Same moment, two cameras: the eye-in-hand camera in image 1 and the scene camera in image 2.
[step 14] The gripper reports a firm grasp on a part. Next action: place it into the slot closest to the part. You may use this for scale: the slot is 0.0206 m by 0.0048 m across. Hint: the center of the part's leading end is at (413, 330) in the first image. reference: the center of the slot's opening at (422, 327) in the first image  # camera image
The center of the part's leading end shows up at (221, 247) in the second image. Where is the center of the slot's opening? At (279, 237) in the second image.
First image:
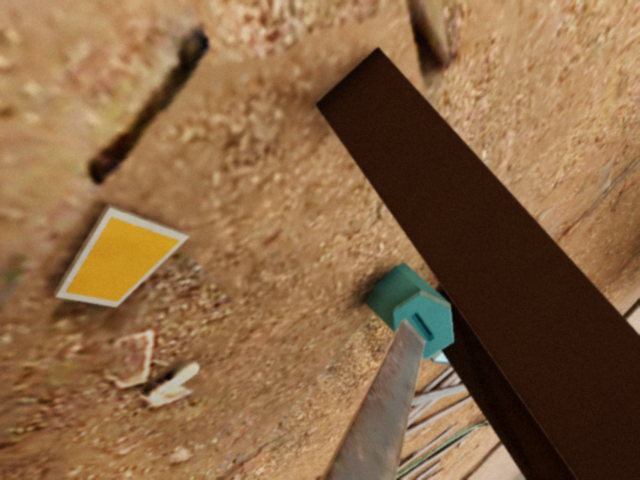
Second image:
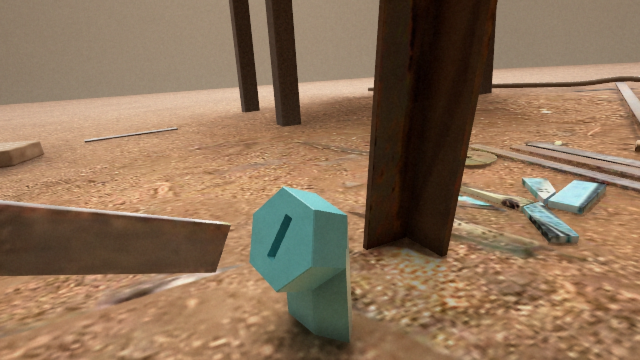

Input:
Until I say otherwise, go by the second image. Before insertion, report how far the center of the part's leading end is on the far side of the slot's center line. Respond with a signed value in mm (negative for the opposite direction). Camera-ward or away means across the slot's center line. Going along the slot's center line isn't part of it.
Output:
0.7
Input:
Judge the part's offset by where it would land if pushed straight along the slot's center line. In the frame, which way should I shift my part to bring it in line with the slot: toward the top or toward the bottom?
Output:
top
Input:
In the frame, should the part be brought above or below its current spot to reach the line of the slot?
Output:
Above
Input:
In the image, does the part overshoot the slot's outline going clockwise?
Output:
No.
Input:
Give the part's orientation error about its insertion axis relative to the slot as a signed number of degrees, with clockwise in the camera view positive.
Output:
-7°
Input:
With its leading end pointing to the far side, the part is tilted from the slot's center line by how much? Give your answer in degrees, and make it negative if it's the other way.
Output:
0
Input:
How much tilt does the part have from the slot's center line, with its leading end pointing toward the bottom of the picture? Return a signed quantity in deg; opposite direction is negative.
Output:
-1
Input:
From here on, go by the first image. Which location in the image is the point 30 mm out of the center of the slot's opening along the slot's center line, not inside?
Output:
(420, 337)
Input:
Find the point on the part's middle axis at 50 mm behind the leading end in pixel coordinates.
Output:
(406, 350)
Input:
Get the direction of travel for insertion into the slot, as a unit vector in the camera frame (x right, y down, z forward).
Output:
[0.24, -0.04, 0.97]
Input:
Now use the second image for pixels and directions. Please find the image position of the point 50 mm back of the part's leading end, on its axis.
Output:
(61, 241)
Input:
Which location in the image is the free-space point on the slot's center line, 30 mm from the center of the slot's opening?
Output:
(217, 232)
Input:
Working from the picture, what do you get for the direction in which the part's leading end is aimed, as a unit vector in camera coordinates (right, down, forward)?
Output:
[0.67, 0.16, 0.72]
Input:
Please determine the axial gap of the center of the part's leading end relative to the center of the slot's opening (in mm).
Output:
26.8 mm
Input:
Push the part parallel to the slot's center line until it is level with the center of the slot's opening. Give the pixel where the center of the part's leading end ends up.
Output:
(277, 250)
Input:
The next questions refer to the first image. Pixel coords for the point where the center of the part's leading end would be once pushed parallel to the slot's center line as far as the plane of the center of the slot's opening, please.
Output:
(416, 322)
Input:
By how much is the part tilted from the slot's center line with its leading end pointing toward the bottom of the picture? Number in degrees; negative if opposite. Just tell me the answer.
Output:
1
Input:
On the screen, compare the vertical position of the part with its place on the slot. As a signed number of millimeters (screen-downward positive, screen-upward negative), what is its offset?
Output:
-3.0 mm
